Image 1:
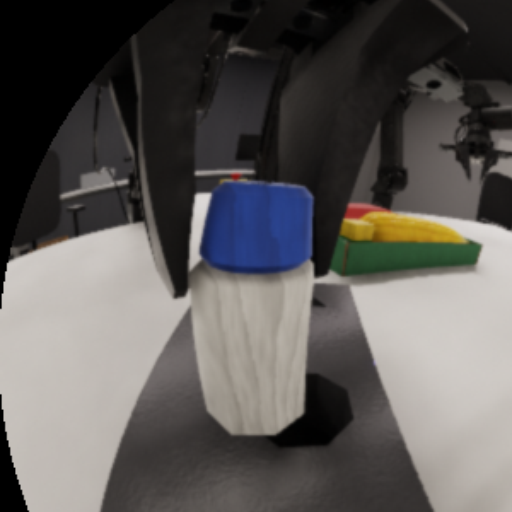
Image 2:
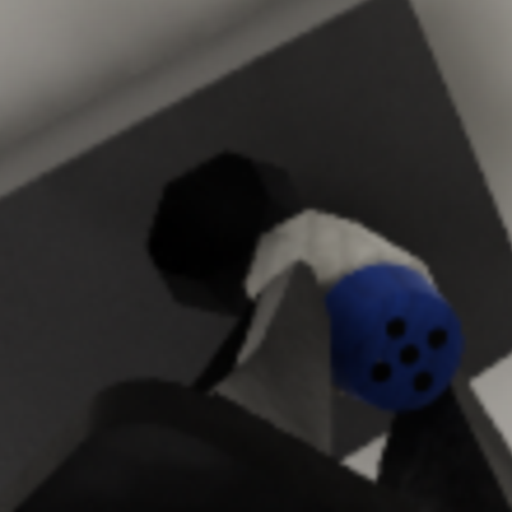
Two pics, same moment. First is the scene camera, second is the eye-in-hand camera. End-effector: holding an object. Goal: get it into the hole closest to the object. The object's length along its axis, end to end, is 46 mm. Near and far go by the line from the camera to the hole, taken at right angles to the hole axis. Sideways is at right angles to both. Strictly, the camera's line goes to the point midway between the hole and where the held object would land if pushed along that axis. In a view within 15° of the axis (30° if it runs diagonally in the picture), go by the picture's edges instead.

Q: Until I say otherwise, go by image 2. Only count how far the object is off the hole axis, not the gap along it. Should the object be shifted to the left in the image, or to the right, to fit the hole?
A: It should be shifted to the left.
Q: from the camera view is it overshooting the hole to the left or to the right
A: to the right
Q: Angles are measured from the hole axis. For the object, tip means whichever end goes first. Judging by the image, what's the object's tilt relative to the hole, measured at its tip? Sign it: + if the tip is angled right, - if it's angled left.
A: 3°
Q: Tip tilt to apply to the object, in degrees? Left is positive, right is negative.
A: +3°
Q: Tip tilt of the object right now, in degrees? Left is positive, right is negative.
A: -3°
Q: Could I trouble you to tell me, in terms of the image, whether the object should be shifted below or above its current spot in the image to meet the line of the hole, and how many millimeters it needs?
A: Above, 5.9 mm
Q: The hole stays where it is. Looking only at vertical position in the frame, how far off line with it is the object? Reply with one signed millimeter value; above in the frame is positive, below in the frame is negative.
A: -5.9 mm
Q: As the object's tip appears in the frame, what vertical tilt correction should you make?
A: Tip tilted up
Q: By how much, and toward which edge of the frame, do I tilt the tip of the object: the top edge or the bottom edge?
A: 2° toward the top edge
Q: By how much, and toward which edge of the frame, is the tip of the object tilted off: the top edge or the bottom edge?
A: 2° toward the bottom edge
